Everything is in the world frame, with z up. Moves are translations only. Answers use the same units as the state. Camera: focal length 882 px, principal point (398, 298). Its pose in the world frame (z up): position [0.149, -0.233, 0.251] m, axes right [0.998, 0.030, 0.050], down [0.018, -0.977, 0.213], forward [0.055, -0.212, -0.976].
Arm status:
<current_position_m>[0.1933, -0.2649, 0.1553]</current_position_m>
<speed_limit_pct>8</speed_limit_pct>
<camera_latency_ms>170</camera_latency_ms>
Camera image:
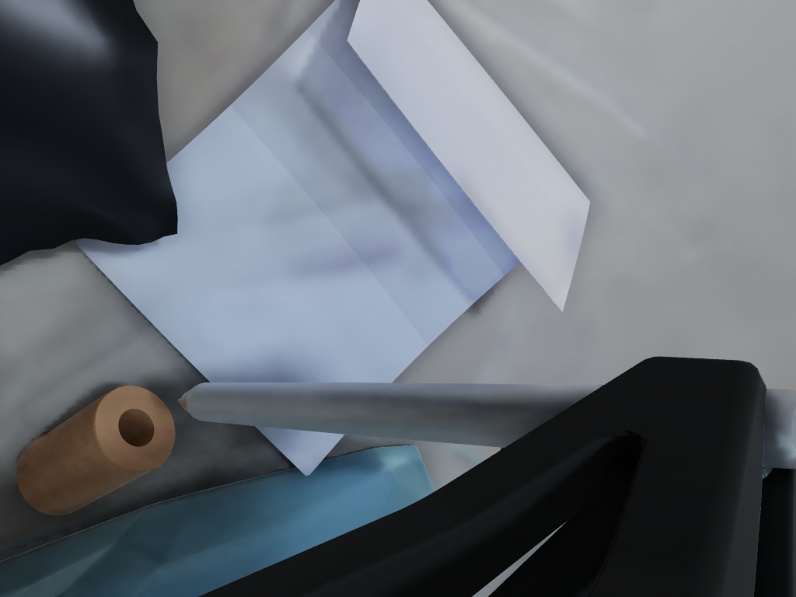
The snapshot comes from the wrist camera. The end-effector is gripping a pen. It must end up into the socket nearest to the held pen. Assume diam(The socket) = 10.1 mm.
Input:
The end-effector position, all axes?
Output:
[0.1933, -0.2649, 0.1553]
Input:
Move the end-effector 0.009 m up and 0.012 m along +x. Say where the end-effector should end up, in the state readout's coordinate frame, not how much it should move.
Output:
[0.2053, -0.2649, 0.1643]
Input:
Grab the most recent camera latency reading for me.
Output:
170 ms
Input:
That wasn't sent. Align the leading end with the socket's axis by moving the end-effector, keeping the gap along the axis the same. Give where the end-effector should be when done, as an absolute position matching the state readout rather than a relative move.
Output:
[0.1977, -0.2638, 0.1489]
